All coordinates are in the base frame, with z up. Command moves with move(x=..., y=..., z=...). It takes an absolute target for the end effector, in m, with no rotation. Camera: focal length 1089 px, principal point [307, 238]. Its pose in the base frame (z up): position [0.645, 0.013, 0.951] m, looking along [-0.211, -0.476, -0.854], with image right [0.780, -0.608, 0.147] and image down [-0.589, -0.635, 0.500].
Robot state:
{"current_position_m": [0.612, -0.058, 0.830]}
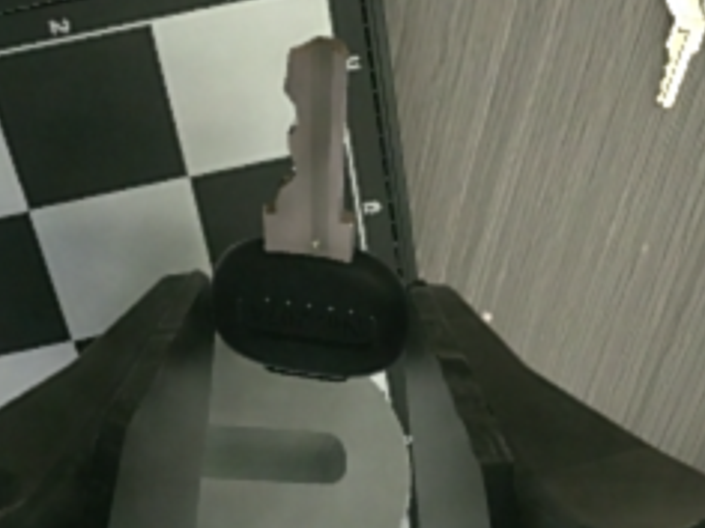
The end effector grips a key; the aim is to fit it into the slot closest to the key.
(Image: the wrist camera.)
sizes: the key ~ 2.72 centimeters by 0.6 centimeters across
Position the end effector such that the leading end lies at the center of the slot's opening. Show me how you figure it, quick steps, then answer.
Now at [0.612, -0.058, 0.830]
Move by [-0.022, -0.017, -0.012]
x: 0.612 - 0.022 = 0.590
y: -0.058 - 0.017 = -0.075
z: 0.830 - 0.012 = 0.818
Answer: move(x=0.590, y=-0.075, z=0.818)
